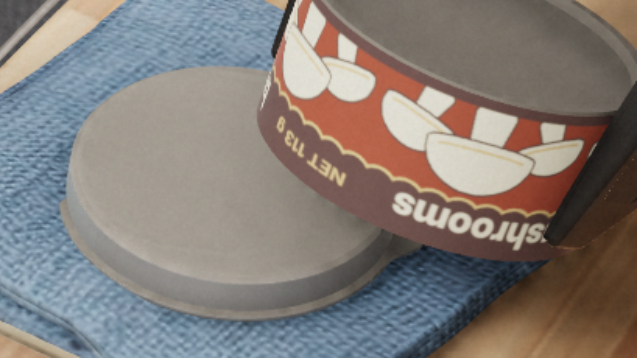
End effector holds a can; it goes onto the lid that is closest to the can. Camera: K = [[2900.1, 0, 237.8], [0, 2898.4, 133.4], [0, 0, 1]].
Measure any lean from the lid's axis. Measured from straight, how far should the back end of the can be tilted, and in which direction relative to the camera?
16°, toward the camera
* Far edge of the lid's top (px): (253, 64)
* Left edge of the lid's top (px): (70, 143)

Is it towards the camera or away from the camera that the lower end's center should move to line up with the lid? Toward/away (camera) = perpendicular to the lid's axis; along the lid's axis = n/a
Away

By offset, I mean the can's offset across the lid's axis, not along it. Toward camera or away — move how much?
7 mm away from the camera.
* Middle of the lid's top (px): (235, 167)
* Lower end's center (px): (424, 164)
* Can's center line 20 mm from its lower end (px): (461, 70)
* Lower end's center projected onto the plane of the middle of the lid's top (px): (415, 216)
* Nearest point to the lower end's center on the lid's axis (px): (241, 115)
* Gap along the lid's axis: 13 mm
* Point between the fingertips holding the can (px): (417, 147)
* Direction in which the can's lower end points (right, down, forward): [-0.31, 0.86, 0.41]
